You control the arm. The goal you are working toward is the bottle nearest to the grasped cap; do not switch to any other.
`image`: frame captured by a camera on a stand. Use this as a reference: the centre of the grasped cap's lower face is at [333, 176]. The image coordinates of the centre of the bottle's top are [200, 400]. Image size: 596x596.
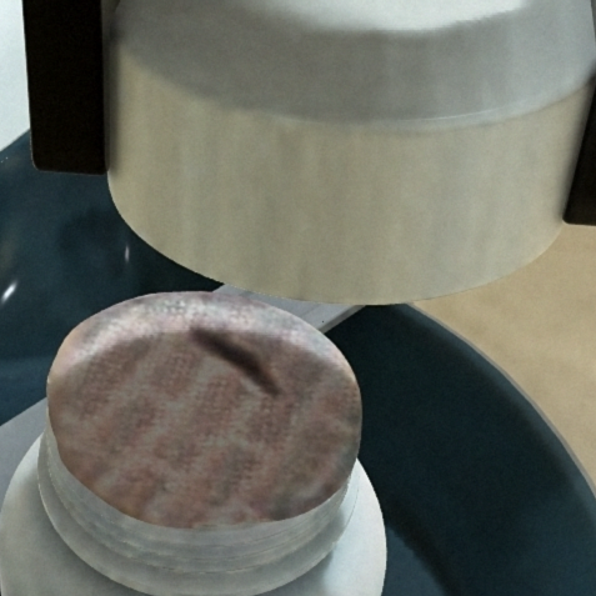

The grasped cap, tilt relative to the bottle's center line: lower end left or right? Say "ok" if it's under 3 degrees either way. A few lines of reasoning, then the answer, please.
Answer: Lower end at [333, 176]
10 mm back along its center line: [345, 79]
If it were straight, that would be at [349, 88]
The difference has a component of 4.7 px left
At about 11.02 px/mm, that's 4.7 / 11.02 = 0.4 mm
Its back end leans asin(0.4 / 10) = 2° that way, so its lower end points right
Answer: ok
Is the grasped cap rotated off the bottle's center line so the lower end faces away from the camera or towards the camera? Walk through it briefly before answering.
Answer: If it were straight, the grasped cap would be seen about 52° from end-on
It's seen about 61° from end-on
Its back end leans 61 - 52 = 9° away from the camera, so its lower end points towards the camera
Answer: towards
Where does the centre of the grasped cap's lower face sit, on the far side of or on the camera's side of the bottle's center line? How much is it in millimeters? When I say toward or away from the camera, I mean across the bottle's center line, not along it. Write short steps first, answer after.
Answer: Lower end at [333, 176], bottle at [200, 400]
Gap along the axis ≈ 29.5 mm
Pushed straight on, it lands at [296, 382]
Its miss has a component of 30.5 px away from the camera
Scale that way ≈ 6.42 px/mm
Offset = 30.5 / 6.42 = 4.8 mm
Answer: 4.8 mm to the far side
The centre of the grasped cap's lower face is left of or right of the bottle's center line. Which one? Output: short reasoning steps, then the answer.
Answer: Lower end at [333, 176], bottle at [200, 400]
Gap along the axis ≈ 29.5 mm
Pushed straight on, it lands at [296, 382]
Its miss has a component of 93.2 px right
Scale that way ≈ 8.76 px/mm
Offset = 93.2 / 8.76 = 10.6 mm
Answer: right
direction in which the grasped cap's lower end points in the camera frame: [0.02, 0.74, 0.68]
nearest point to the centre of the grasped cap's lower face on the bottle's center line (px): [219, 195]
